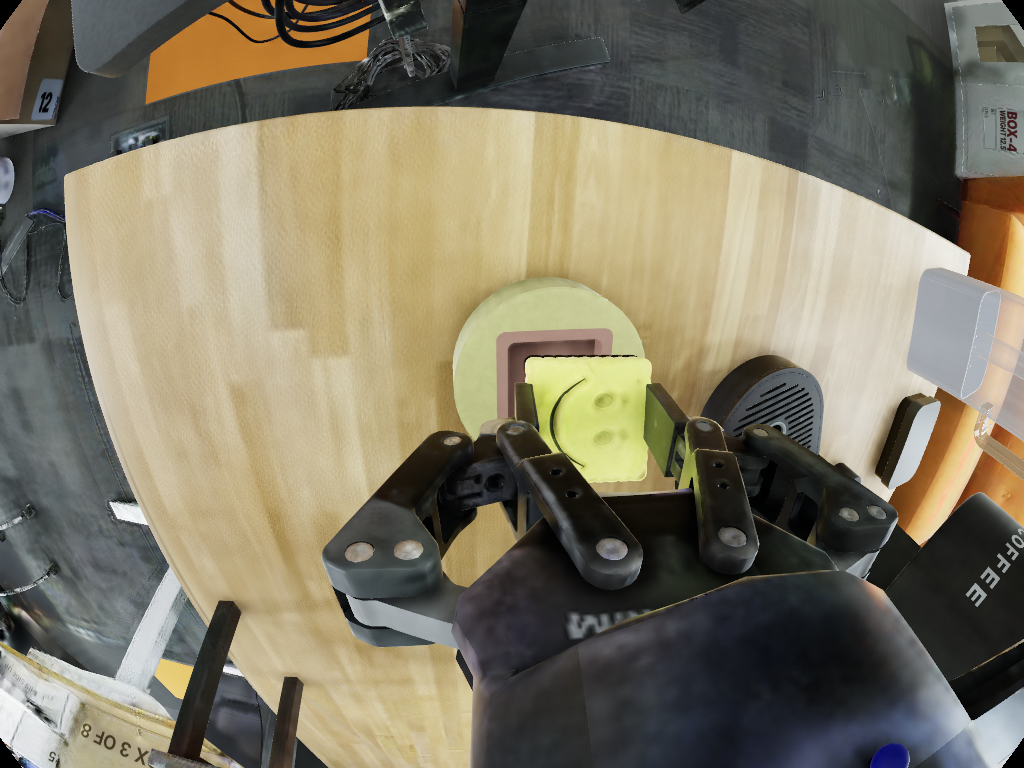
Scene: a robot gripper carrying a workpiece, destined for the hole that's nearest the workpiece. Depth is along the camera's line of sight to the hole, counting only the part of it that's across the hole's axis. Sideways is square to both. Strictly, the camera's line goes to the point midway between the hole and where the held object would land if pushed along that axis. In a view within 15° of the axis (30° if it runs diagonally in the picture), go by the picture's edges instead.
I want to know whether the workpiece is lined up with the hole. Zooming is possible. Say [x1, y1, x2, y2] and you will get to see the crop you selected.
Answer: [380, 270, 690, 580]
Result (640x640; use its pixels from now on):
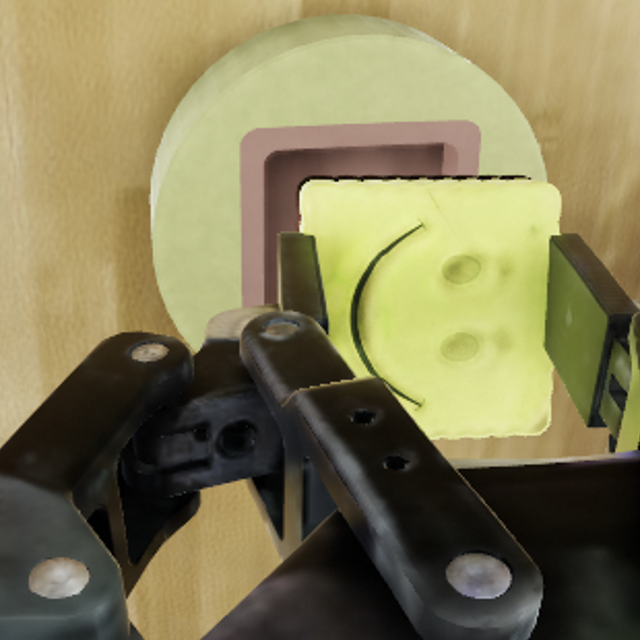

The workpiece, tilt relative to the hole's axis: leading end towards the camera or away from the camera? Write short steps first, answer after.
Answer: Leading end at (415, 296)
20 mm back along its center line: (432, 315)
If it were straight, that would be at (444, 344)
The difference has a component of 27.4 px towards the camera
At about 4.18 px/mm, that's 27.4 / 4.18 = 6.6 mm
Its rear end leans asin(6.6 / 20) = 19° that way, so its leading end points away from the camera
Answer: away

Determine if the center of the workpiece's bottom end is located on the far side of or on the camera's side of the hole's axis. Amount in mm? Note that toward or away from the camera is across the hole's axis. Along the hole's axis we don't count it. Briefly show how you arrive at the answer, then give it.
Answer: Leading end at (415, 296), hole at (360, 239)
Gap along the axis ≈ 59.0 mm
Pushed straight in, it lands at (353, 195)
Its miss has a component of 41.5 px towards the camera
Scale that way ≈ 3.24 px/mm
Offset = 41.5 / 3.24 = 12.8 mm
Answer: 12.8 mm to the camera's side

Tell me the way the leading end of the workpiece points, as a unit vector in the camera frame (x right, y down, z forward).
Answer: [0.00, -0.12, 0.99]

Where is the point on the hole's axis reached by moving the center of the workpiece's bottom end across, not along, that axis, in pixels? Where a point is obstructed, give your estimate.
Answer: (421, 348)
